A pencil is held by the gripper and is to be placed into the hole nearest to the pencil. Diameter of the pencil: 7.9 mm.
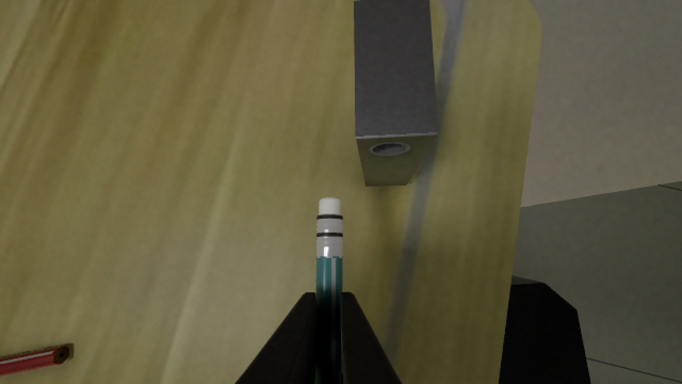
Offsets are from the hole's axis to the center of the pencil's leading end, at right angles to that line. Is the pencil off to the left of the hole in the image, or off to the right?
It's off to the left.
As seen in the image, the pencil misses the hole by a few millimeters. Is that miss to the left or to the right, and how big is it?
To the left, 18.4 mm
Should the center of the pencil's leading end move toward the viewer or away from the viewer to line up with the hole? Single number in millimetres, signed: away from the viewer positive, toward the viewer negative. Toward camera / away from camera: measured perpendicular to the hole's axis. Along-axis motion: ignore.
-2.1
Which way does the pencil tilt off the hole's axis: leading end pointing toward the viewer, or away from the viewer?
away
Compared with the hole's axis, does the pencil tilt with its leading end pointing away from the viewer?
yes
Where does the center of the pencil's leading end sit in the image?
[330, 199]
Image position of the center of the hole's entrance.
[389, 149]
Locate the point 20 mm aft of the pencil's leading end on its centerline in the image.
[329, 266]
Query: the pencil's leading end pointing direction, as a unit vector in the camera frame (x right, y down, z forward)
[0.00, -0.97, 0.23]
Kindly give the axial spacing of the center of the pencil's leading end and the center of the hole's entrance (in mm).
14.9 mm
